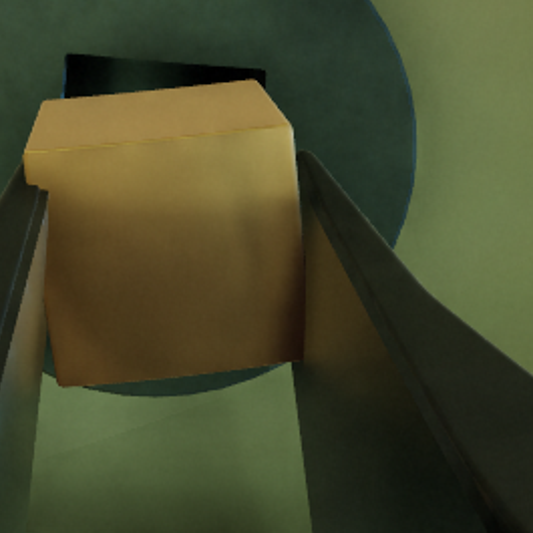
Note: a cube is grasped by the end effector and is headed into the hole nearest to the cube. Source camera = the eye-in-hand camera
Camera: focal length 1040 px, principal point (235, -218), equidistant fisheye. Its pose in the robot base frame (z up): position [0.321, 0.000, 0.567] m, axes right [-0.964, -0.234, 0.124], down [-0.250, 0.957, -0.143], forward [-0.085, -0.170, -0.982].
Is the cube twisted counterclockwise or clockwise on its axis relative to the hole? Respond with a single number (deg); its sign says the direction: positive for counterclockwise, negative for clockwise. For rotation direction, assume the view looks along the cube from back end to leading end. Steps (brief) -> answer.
Across its leading end, its midline runs from (53, 201) to (267, 178)
Matched to the hole, that would run from (53, 182) to (267, 198)
So it's rolled about 11° counterclockwise
=> 11
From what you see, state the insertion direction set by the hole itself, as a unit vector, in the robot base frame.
[0.00, 0.00, -1.00]
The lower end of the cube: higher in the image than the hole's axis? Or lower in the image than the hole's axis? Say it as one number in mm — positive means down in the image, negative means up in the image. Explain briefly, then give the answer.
Leading end at (161, 191), hole at (158, 158)
Gap along the axis ≈ 13.4 mm
Pushed straight in, it lands at (156, 170)
Its miss has a component of 11.3 px down in the image
Scale that way ≈ 6.37 px/mm
Offset = 11.3 / 6.37 = 1.8 mm
=> 1.8
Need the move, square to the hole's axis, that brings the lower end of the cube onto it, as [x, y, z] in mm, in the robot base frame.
[0.1, -1.8, 0.0]
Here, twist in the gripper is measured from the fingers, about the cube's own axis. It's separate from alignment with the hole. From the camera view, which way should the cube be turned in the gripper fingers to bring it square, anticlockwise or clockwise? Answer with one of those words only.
clockwise
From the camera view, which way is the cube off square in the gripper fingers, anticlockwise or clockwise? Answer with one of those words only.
anticlockwise
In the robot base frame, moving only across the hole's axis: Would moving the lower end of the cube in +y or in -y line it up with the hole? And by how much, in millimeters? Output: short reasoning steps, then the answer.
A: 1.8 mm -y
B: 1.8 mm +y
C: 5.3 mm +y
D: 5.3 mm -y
Move right ≈ 0.3 mm, along [-0.97, -0.24, 0.00]
Move down in the image ≈ -1.8 mm, along [-0.24, 0.97, 0.00]
y: 0.3 × -0.24 + -1.8 × 0.97 = -1.8 mm
=> A
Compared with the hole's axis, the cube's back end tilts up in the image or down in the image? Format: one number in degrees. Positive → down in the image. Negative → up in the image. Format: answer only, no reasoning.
2
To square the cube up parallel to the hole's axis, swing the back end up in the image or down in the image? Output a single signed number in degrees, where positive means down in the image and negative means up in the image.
-2
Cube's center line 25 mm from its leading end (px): (170, 250)
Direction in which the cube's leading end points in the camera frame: [-0.11, 0.11, 0.99]
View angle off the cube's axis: 16°
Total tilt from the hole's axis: 2°
